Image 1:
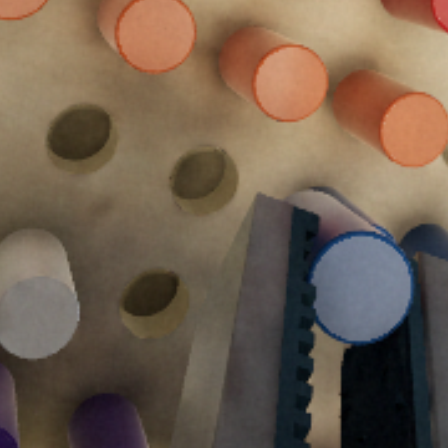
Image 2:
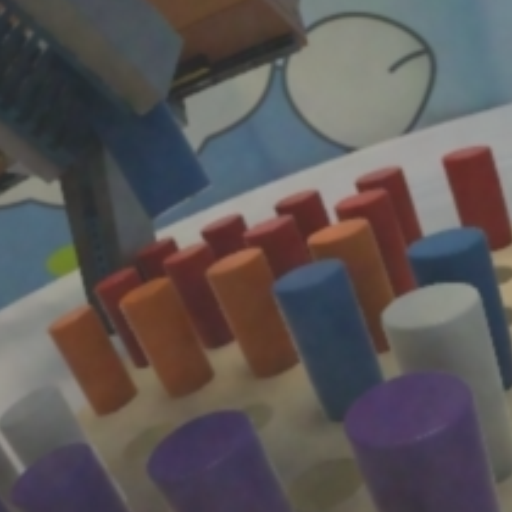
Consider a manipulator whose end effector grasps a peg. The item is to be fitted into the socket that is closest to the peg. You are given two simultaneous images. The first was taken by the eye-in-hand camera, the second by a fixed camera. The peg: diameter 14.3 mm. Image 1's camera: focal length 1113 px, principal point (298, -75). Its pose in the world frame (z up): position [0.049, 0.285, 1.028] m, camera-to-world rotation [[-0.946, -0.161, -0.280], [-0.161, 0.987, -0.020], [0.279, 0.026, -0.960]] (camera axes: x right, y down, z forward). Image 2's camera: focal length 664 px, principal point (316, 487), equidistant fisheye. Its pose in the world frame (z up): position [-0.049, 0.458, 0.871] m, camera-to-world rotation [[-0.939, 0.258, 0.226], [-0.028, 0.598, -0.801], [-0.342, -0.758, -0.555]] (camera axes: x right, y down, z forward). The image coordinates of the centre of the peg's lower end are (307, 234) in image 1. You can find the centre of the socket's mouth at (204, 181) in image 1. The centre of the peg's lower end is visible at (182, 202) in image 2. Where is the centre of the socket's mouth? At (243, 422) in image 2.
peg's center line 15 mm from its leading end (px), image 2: (144, 139)
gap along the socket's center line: 48.5 mm
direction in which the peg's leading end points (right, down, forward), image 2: [0.46, 0.77, 0.43]
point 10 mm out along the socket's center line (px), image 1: (214, 193)
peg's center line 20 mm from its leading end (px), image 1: (331, 257)
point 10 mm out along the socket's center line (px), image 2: (225, 384)
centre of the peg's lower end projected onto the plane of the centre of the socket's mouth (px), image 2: (273, 404)
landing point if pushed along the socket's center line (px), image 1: (239, 165)

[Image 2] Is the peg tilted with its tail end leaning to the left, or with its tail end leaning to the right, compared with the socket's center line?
left

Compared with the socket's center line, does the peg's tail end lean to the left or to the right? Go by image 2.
left

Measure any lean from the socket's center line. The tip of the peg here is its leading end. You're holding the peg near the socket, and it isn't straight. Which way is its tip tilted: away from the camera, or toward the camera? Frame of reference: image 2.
toward

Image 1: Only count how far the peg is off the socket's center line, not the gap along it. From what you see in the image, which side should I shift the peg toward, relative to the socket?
The left

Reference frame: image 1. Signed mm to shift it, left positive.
7.4 mm
